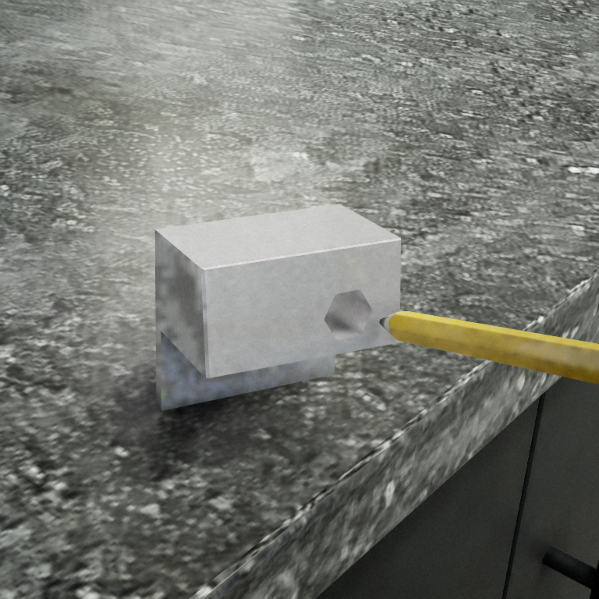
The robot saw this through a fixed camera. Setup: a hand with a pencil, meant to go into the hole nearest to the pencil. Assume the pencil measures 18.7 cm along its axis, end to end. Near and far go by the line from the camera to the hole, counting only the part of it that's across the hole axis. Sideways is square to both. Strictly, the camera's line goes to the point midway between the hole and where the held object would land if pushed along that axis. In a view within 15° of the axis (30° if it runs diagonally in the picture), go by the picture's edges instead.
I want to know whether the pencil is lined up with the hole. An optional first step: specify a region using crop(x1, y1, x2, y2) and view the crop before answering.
crop(280, 240, 450, 410)
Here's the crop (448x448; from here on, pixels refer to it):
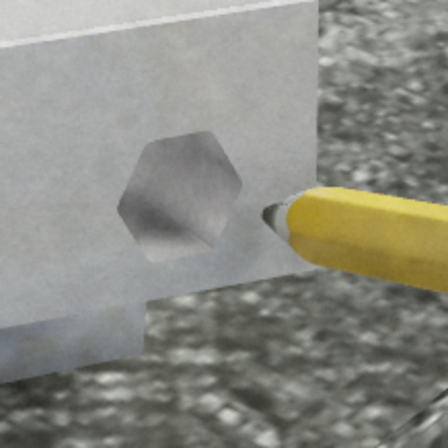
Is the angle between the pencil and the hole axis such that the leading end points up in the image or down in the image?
down
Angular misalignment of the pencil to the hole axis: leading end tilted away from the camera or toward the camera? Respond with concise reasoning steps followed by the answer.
Leading end at (268,214)
30 mm back along its center line: (422,244)
If it were straight, that would be at (423,322)
The difference has a component of 40.2 px toward the camera
At about 9.06 px/mm, that's 40.2 / 9.06 = 4.4 mm
Its tail end leans asin(4.4 / 30) = 8° that way, so its leading end points away from the camera
Final answer: away
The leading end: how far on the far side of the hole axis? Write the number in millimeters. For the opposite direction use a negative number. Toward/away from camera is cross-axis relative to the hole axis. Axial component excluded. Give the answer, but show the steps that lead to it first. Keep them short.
Leading end at (268,214), hole at (180,196)
Gap along the axis ≈ 2.1 mm
Pushed straight in, it lands at (258,207)
Its miss has a component of 70.1 px away from the camera
Scale that way ≈ 8.64 px/mm
Offset = 70.1 / 8.64 = 8.1 mm
Final answer: +8.1
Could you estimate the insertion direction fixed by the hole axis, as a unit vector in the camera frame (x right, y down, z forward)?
[-0.40, -0.31, 0.86]
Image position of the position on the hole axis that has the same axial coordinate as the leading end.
(189,203)
